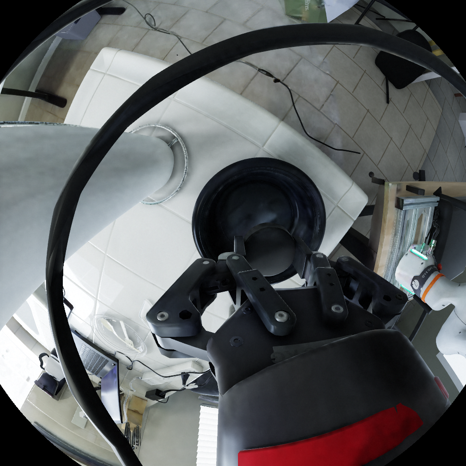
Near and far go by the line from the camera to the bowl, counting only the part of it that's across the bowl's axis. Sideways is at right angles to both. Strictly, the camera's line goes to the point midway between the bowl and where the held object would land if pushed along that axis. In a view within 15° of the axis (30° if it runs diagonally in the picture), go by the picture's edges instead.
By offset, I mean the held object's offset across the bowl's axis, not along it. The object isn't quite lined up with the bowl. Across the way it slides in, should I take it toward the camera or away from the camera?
away
